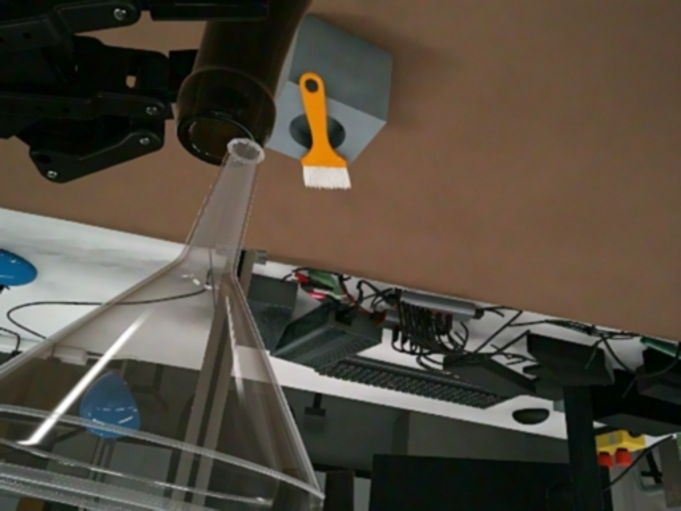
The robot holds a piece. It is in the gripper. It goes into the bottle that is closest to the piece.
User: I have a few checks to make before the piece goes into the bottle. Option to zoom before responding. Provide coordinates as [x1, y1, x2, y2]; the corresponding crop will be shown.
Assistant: [140, 90, 350, 300]
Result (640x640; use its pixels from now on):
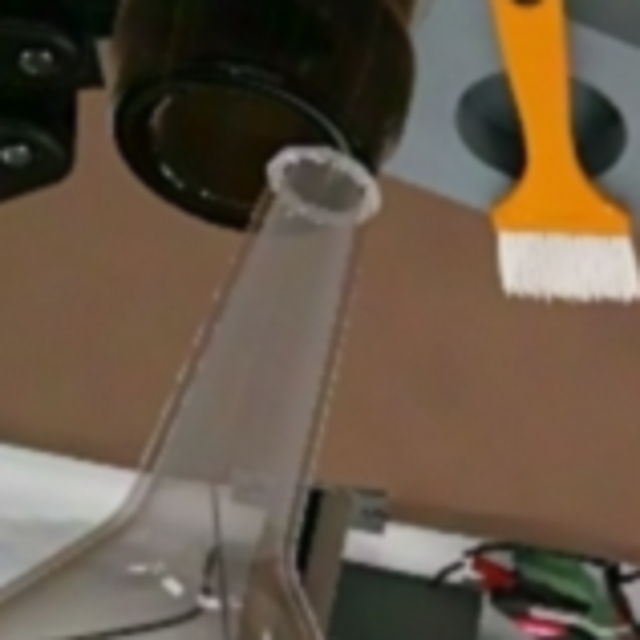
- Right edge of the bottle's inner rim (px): [332, 183]
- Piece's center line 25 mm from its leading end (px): [260, 372]
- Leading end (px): [325, 180]
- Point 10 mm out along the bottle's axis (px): [221, 231]
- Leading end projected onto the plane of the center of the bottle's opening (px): [328, 168]
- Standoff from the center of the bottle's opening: 2 mm
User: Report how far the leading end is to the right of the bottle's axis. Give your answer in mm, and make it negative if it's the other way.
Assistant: 9
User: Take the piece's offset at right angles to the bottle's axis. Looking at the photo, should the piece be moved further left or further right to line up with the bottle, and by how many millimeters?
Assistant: Further left, 9 mm
